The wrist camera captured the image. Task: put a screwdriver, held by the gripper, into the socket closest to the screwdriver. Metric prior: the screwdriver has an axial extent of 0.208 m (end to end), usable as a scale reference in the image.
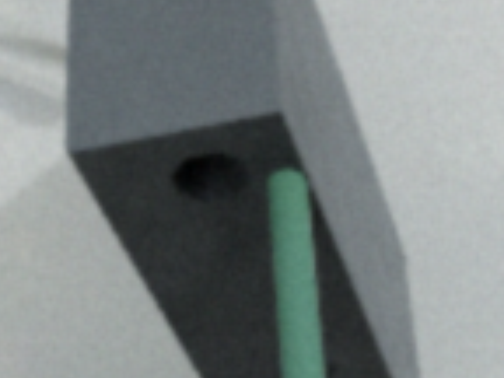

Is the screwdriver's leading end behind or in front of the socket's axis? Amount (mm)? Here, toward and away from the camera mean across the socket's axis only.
Behind, 0.7 mm
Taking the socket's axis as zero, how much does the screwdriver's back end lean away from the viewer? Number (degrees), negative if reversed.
1
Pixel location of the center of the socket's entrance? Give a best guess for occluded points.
x=212, y=178
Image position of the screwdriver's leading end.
x=287, y=181
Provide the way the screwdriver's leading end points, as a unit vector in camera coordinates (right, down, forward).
[-0.06, -0.73, 0.68]
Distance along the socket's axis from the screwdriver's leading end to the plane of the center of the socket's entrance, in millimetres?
0.6 mm
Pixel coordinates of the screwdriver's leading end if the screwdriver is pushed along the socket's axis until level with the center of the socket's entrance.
x=287, y=176
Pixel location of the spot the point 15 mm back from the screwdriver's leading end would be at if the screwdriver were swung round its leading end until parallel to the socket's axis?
x=296, y=293
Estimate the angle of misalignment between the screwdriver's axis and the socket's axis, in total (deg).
1°
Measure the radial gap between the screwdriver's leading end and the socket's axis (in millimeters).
9.0 mm
